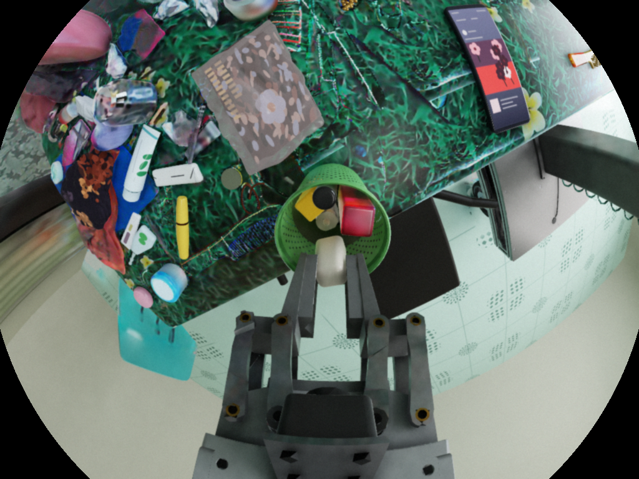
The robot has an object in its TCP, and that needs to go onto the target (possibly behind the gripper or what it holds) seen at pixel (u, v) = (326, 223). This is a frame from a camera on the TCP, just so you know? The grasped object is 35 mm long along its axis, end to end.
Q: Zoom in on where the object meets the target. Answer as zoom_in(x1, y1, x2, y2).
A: zoom_in(280, 200, 380, 300)
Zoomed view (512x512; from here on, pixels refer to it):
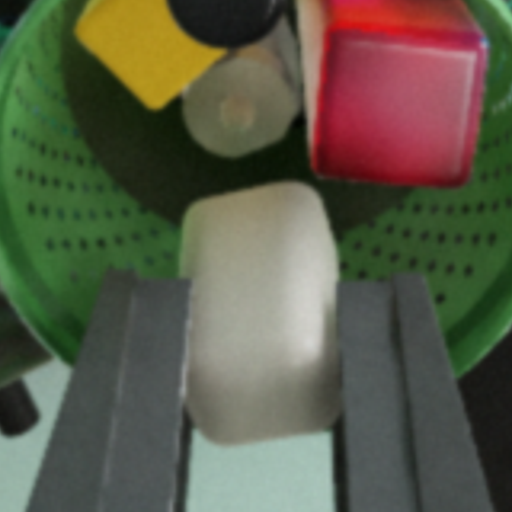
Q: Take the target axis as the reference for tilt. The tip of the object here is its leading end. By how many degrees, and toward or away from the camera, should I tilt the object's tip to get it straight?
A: 13 degrees, away from the camera.
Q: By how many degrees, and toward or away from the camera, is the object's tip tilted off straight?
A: 13 degrees, toward the camera.
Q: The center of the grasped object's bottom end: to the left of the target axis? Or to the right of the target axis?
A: right
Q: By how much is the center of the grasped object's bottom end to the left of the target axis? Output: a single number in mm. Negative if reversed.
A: -5
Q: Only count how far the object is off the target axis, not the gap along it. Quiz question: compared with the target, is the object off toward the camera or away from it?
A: Away from it
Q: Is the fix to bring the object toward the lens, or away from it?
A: Toward the lens, 4 mm.
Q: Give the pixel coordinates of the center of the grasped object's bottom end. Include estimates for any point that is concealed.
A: (261, 238)
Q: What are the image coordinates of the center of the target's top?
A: (237, 121)
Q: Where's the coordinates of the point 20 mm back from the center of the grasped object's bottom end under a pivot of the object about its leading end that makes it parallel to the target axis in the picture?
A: (260, 306)
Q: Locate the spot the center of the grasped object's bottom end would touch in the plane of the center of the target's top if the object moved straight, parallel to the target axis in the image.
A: (262, 140)
